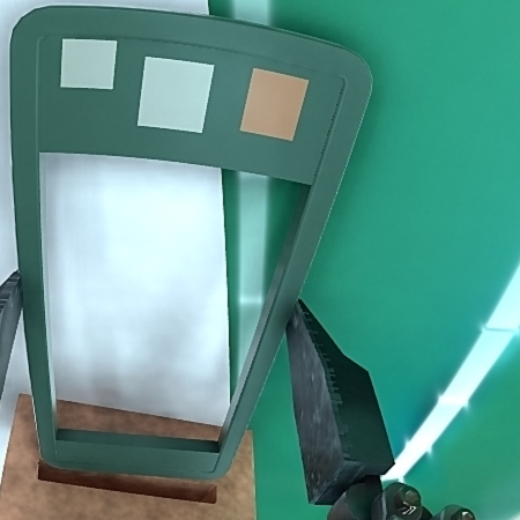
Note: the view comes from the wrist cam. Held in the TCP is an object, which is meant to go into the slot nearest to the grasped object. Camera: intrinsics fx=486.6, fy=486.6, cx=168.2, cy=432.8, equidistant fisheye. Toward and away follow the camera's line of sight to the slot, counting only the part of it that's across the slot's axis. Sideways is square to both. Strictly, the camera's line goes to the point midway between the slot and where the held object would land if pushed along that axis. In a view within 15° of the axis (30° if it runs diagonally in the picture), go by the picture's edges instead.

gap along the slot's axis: 6.7 mm
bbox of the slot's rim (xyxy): [35, 459, 216, 504]
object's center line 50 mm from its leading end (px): x=144, y=388
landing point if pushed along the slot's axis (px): x=131, y=475

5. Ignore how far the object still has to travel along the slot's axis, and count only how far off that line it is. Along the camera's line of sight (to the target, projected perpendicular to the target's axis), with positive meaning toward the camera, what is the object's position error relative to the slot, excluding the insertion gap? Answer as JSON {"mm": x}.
{"mm": -3.7}
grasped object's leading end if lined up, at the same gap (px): x=132, y=476

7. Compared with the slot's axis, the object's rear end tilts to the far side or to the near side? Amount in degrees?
far side, 5°

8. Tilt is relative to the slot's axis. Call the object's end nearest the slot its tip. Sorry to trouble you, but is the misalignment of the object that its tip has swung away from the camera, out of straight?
No

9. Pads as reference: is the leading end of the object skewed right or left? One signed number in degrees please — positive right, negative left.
0
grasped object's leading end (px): x=134, y=468
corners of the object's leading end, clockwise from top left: x=53, y=455, x=215, y=467, x=215, y=482, x=51, y=469
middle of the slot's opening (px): x=129, y=482
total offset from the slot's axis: 3.8 mm
